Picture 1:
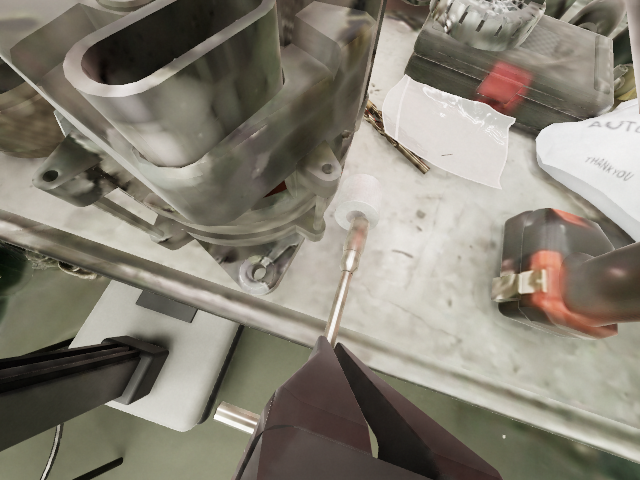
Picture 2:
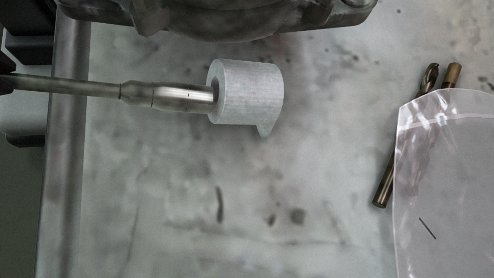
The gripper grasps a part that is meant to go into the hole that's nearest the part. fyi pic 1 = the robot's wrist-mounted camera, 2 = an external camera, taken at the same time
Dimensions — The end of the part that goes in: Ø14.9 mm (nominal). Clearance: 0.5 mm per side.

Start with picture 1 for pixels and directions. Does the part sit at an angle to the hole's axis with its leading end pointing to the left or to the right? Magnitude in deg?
Right, 4 degrees
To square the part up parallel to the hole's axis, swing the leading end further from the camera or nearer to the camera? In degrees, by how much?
Further, 1 degree
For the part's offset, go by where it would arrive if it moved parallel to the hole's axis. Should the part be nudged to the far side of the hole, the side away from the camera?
No
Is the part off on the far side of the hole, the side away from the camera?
Yes
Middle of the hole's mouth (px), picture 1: (356, 217)
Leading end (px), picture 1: (360, 222)
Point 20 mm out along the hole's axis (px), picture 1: (352, 238)
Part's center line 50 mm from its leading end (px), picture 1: (345, 279)
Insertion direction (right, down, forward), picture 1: [0.24, -0.78, 0.58]
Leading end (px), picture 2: (211, 100)
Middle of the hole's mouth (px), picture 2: (214, 91)
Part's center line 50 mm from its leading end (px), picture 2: (109, 90)
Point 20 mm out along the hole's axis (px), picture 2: (176, 89)
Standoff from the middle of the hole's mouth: 1.7 mm
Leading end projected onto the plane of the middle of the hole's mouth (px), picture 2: (214, 100)
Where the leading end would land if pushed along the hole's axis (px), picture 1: (360, 221)
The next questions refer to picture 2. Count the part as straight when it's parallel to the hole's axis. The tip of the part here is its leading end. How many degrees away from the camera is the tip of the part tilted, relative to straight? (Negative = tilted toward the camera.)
-3°
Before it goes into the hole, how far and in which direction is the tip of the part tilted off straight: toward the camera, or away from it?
3° toward the camera
